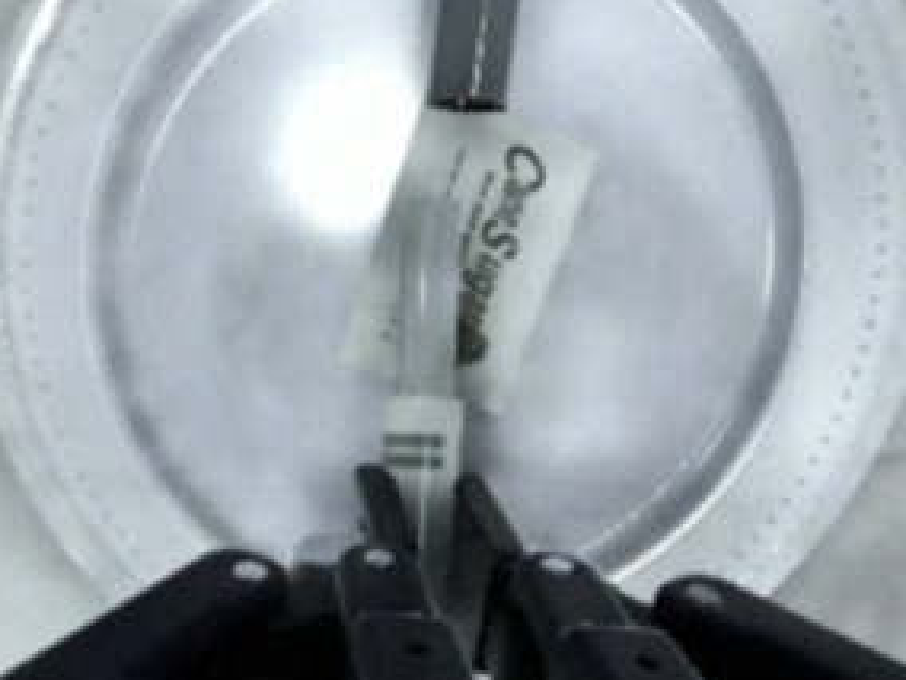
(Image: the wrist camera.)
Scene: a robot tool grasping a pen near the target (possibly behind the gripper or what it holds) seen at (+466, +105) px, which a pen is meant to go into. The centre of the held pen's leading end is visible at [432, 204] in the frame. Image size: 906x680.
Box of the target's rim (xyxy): [428, 99, 505, 111]
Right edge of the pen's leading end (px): [462, 204]
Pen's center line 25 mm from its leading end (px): [425, 339]
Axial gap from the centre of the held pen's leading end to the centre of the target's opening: 17.7 mm
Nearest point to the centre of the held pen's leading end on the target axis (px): [453, 207]
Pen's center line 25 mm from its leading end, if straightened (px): [416, 340]
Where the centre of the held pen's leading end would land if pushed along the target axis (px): [444, 101]
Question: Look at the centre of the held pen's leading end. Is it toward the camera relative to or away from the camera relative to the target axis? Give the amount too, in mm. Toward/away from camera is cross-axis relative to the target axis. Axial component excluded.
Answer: Can't tell exactly from this view: somewhere between 11.0 mm toward and 4.0 mm away. I'd look again from closer, or from another side.
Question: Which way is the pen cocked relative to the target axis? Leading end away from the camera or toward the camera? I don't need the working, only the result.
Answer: Away
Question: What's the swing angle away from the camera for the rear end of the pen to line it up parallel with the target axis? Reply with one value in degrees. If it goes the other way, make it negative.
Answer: 15
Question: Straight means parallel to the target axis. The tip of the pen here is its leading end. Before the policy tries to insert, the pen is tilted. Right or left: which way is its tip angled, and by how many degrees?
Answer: Left, 4 degrees
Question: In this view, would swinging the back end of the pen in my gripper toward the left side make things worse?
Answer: No
